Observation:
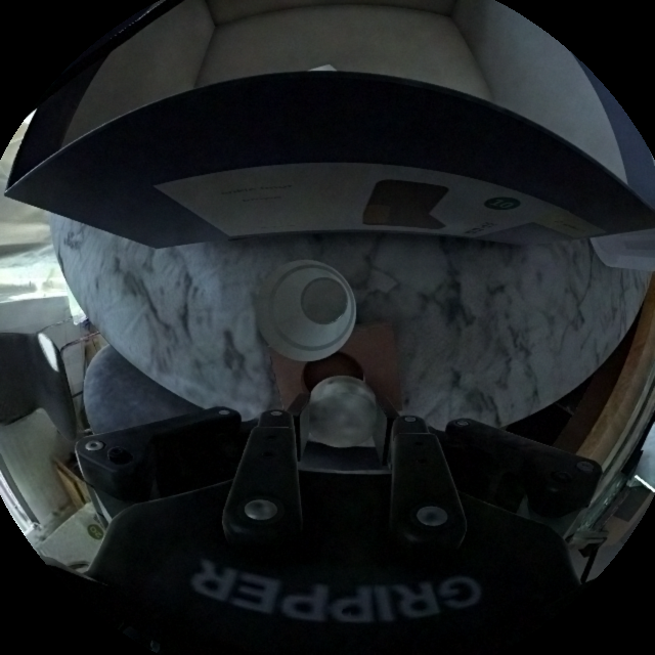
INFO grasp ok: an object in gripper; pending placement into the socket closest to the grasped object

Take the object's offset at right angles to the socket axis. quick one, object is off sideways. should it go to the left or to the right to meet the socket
to the left

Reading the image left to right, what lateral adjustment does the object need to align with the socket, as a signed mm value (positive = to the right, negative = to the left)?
-6.4 mm

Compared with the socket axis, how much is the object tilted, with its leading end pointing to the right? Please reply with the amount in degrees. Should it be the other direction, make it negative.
0

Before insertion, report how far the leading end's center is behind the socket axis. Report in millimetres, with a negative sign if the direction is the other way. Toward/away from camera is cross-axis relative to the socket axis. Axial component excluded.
+8.3

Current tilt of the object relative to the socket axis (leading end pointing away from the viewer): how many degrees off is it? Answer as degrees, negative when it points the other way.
-11

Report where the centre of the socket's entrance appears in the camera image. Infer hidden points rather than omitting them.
[332, 382]

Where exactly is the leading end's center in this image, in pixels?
[342, 404]

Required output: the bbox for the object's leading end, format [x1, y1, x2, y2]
[309, 375, 375, 428]

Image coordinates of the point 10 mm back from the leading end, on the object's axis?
[341, 415]

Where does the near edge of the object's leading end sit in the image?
[344, 375]

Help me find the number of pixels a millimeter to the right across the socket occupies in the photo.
1.7

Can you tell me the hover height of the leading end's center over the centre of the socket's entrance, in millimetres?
11.6

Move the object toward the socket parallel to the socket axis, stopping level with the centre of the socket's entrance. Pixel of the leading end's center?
[342, 395]

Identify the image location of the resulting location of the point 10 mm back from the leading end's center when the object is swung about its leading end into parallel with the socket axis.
[342, 412]

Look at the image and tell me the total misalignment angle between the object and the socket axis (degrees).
11
